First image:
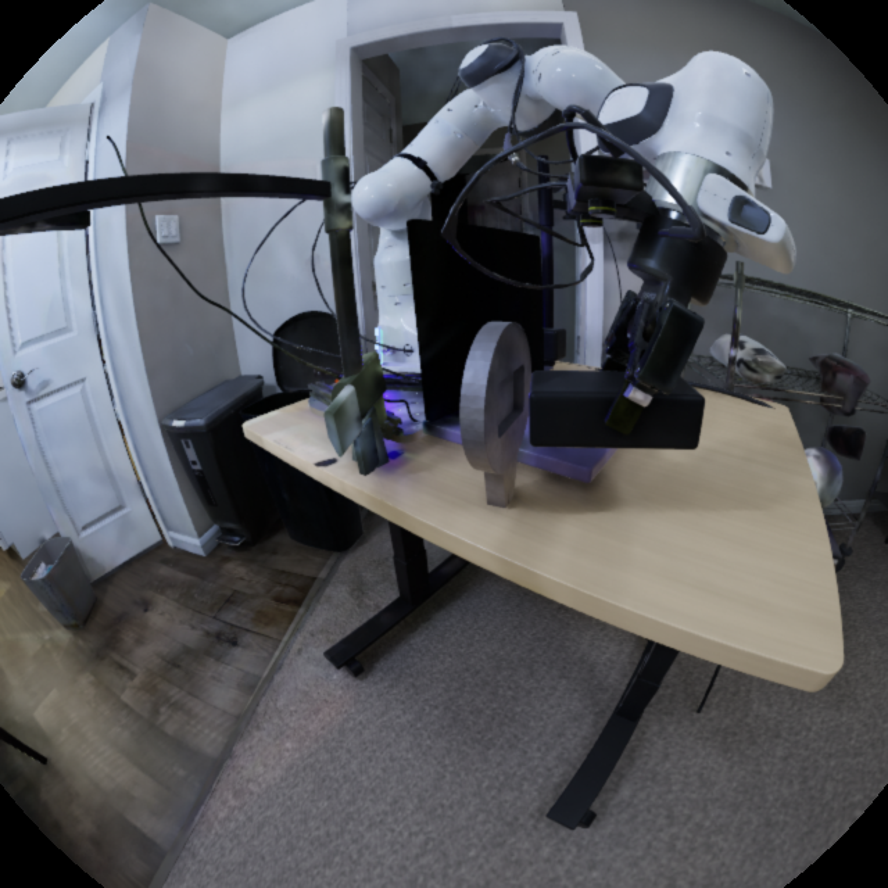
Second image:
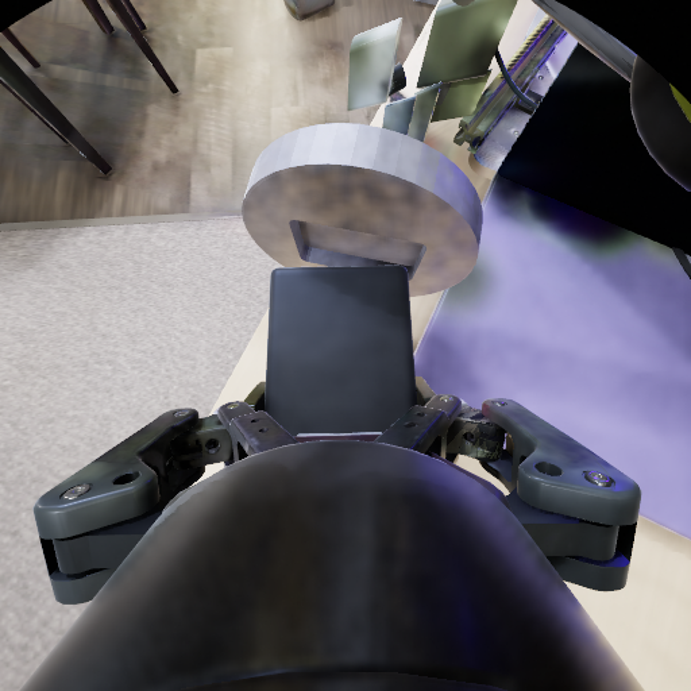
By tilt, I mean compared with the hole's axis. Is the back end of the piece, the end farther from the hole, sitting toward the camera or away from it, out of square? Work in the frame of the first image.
Away from it

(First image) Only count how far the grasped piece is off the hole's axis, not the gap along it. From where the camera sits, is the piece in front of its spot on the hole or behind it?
in front

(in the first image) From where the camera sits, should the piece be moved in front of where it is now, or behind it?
behind

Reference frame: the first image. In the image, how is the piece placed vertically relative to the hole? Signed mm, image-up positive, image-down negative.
-4.3 mm

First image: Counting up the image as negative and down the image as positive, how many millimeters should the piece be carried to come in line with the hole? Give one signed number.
-4.3 mm

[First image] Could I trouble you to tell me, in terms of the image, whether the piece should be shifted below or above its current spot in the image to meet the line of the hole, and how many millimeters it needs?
Above, 4.3 mm

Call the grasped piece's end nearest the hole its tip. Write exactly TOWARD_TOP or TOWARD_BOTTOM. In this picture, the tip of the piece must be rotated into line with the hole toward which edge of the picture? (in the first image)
TOWARD_TOP

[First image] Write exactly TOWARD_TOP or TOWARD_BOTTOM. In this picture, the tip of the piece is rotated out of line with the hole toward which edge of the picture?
TOWARD_BOTTOM

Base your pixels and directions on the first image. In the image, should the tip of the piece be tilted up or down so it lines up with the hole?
up
